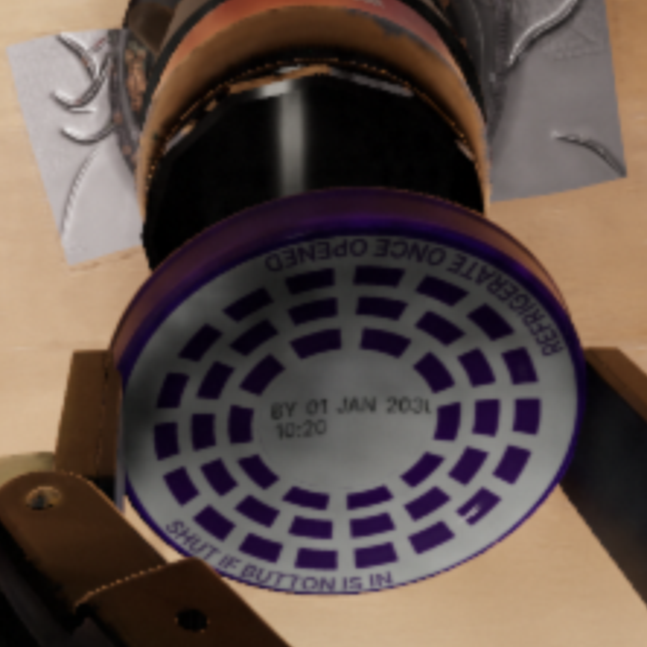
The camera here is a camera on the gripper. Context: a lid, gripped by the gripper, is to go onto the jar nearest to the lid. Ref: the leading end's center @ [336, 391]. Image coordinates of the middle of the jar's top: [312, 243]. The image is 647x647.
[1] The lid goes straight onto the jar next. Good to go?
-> No. Swing the lid's rear end 6° to the left and 11° toward the viewer, pivoting on its leading end. Shift the lid 0.20 cm to the left and 0.70 cm toward the viewer. Then push it straight on.
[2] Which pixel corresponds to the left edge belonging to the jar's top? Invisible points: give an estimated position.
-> [141, 254]
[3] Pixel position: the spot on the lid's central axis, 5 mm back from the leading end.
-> [342, 413]
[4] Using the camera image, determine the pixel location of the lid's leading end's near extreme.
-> [326, 186]
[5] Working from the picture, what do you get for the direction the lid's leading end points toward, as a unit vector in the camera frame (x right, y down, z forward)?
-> [0.00, -0.49, 0.87]
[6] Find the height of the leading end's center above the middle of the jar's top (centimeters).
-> 4.07 cm
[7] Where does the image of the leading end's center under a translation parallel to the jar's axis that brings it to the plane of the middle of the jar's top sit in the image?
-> [326, 279]
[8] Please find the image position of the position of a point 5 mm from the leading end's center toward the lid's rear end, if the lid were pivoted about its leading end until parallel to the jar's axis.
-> [337, 408]
